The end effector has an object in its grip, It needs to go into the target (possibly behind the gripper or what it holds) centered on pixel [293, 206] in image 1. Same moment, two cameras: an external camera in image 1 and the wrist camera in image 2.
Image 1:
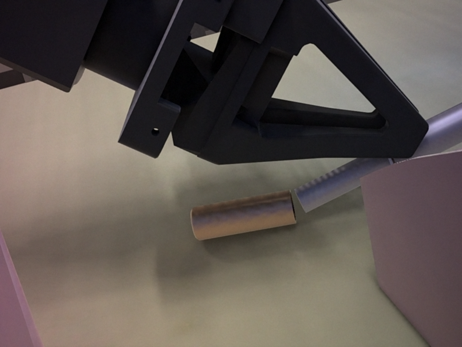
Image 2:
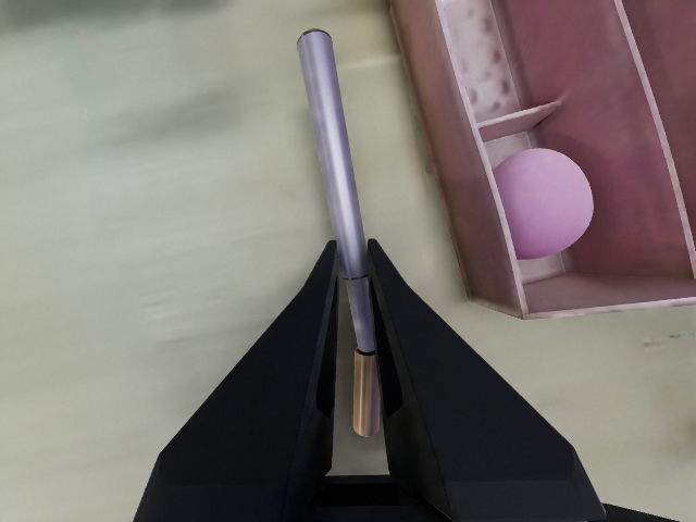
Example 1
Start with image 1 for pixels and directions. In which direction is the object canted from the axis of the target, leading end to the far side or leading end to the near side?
Near side
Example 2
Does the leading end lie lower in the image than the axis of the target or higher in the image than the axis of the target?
Higher
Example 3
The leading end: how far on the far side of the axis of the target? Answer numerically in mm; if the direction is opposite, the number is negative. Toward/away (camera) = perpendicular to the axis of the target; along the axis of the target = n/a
-1
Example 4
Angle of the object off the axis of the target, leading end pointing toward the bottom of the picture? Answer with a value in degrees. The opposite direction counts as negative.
16.1
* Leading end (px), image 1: (299, 201)
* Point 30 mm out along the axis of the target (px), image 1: (371, 192)
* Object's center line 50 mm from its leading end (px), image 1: (417, 142)
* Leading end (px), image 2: (368, 346)
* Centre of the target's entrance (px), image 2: (367, 350)
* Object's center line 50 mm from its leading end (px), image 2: (350, 248)
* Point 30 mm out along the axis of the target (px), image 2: (369, 291)
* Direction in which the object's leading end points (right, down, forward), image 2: [0.18, 0.96, 0.20]
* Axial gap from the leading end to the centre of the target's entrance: 3 mm
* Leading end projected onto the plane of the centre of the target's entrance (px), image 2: (368, 351)
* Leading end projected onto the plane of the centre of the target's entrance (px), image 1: (292, 202)
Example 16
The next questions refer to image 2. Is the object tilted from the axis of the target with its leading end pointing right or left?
Right
